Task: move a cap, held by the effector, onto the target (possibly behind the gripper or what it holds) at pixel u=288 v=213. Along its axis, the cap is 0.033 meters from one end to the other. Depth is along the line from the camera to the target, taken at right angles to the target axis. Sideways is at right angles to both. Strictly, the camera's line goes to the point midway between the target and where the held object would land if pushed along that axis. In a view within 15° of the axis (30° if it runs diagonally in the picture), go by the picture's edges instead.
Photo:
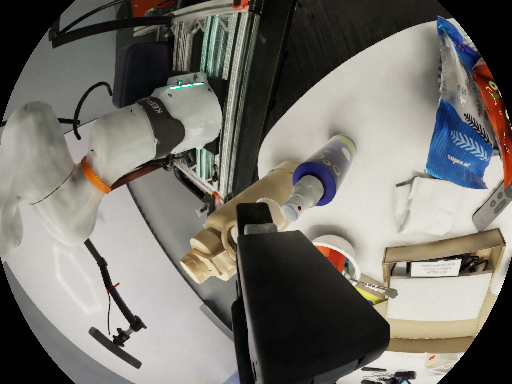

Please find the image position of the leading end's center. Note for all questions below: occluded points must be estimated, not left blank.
[270, 213]

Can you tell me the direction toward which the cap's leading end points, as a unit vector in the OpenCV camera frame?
[0.60, -0.47, 0.65]

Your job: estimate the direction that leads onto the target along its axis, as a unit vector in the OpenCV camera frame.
[0.61, -0.46, 0.64]

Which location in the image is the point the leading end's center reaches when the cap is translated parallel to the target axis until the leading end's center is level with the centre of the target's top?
[281, 202]

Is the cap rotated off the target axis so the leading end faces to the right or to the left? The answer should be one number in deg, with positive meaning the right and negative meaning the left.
-1

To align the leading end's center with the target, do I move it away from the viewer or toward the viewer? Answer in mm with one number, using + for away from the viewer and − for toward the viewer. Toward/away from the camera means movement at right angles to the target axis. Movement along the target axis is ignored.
4

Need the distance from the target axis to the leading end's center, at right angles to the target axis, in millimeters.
11 mm
